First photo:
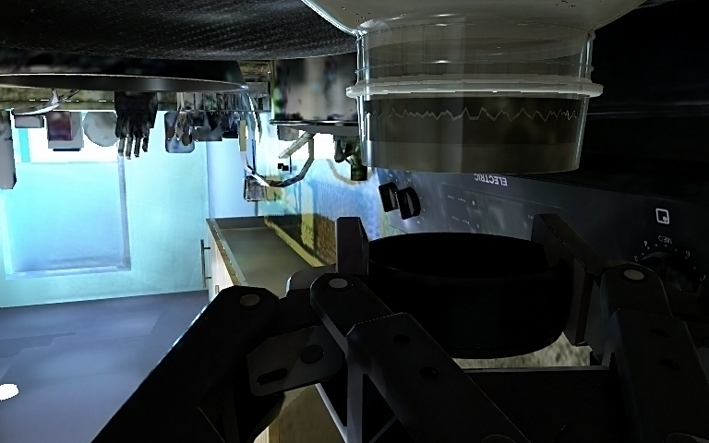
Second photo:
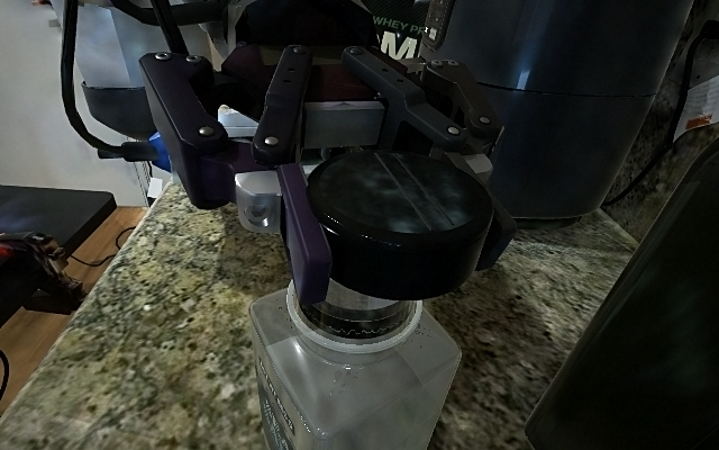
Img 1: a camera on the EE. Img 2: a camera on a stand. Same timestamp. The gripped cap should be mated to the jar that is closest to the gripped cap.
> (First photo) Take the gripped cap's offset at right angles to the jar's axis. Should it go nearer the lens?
Yes
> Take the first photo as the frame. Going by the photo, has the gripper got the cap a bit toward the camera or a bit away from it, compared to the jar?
A bit away from the camera, 16.9 mm.
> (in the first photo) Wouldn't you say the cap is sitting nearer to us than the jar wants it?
No
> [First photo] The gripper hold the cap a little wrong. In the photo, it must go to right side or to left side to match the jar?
Right side
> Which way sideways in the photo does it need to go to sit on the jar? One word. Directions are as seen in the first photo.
right
